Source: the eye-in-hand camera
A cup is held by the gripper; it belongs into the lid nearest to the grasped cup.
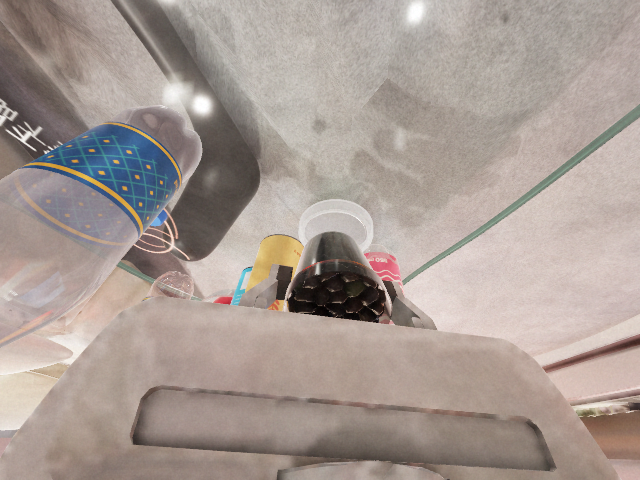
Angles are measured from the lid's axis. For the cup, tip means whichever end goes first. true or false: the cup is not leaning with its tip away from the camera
false
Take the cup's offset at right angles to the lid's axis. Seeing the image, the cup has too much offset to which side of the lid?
The left
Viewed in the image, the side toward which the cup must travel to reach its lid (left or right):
Right
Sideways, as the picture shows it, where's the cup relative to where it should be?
Too far left
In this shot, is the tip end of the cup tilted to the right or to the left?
It's tilted to the left.
